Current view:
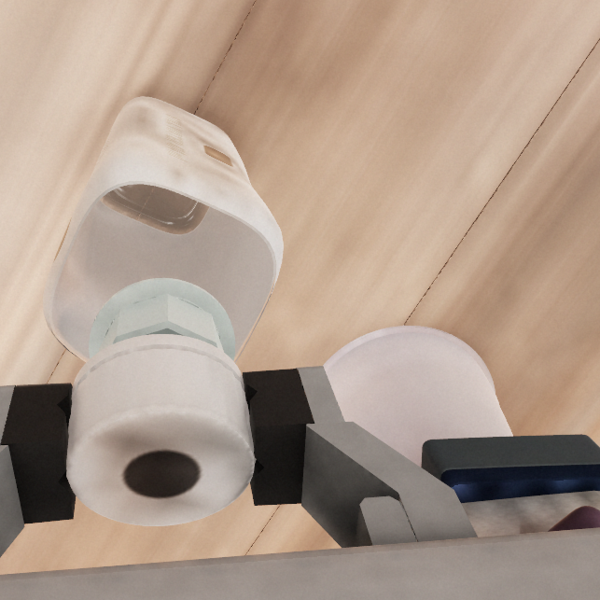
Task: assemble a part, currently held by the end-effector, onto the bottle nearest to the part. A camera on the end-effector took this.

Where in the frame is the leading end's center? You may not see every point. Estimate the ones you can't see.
[159, 395]
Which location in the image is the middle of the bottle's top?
[162, 383]
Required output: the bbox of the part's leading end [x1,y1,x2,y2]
[71, 332, 244, 450]
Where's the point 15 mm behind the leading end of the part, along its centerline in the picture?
[161, 462]
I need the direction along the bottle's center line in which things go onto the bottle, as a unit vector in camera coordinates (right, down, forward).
[-0.05, -0.33, 0.94]
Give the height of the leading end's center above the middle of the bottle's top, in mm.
5.1 mm
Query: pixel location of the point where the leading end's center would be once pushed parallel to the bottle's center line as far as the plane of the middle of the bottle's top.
[159, 381]
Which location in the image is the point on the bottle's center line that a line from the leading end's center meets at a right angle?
[162, 397]
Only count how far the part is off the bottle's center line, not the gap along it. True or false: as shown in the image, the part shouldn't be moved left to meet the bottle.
True
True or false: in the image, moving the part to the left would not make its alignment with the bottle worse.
False
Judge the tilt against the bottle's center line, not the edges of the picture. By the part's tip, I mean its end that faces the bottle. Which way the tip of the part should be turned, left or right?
It should be turned to the right.
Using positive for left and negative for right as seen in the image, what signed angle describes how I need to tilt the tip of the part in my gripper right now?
-2°
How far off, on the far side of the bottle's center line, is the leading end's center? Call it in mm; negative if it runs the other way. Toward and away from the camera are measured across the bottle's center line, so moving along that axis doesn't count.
-0.4
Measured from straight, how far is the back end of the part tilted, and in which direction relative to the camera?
18°, away from the camera
